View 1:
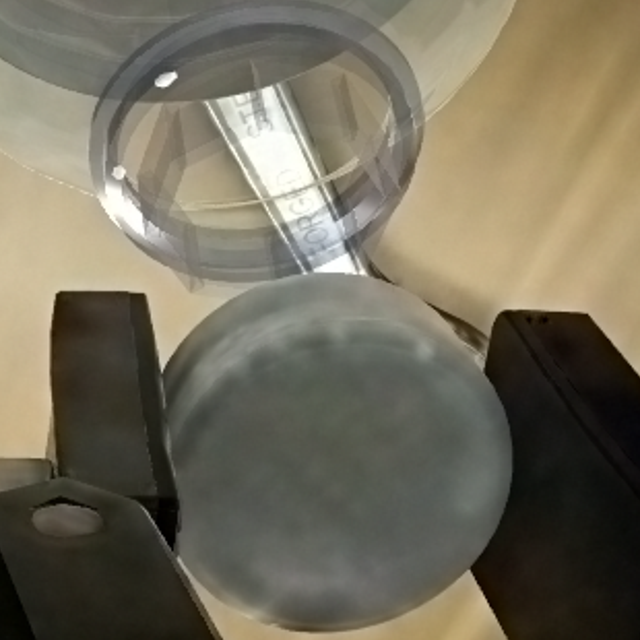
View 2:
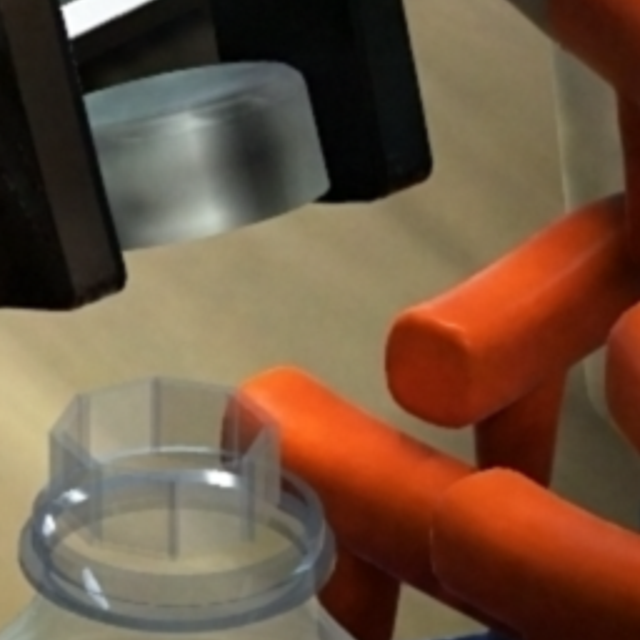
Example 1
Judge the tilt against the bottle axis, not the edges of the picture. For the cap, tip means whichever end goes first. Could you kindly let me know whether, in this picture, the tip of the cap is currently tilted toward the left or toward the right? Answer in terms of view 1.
The tip is tilted toward the left.

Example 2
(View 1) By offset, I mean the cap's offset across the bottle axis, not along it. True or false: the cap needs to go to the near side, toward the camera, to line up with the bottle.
True

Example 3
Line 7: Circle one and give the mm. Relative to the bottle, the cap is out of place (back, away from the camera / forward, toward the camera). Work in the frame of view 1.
Back, away from the camera, 2.6 mm

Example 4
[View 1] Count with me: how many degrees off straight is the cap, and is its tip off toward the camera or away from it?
19 degrees, away from the camera.

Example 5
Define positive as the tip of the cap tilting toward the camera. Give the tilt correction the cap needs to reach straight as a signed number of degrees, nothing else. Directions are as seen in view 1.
19

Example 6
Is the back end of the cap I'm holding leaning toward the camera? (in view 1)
Yes.
